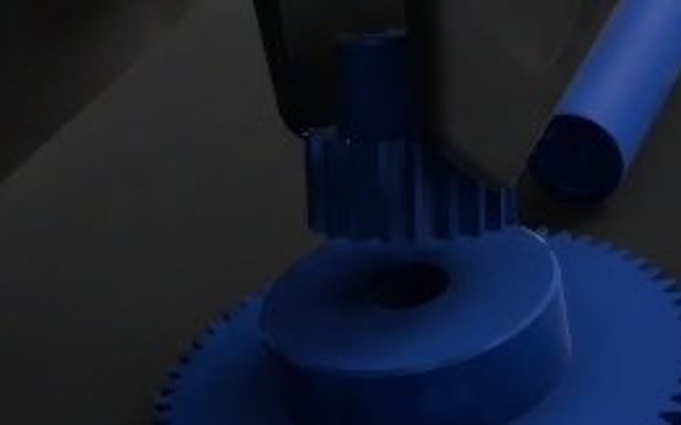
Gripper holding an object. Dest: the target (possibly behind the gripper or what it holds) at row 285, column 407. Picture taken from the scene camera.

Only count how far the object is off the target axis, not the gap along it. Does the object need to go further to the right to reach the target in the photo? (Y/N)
N
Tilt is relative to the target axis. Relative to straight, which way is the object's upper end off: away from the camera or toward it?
Its upper end is off away from the camera.
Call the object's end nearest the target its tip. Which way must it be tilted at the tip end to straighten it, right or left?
right
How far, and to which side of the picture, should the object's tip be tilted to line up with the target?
10° to the right
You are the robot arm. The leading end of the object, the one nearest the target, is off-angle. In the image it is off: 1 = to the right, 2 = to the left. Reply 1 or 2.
2
